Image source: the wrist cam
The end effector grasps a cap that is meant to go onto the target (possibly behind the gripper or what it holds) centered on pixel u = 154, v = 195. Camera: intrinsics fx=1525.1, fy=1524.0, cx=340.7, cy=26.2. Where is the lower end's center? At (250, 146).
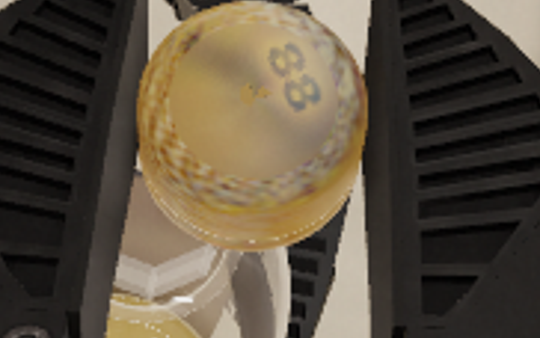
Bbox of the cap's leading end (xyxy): [139, 45, 360, 252]
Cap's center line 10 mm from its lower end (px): (252, 118)
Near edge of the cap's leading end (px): (226, 250)
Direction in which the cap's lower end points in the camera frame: [-0.08, 0.43, 0.90]
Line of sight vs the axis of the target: 19 degrees
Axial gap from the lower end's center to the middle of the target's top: 23.7 mm
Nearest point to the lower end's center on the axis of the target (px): (163, 138)
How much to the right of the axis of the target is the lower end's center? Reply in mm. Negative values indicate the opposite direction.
11.8
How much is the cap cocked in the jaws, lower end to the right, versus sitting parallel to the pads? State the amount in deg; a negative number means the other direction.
-1
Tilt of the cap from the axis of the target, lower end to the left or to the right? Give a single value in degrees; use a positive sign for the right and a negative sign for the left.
5
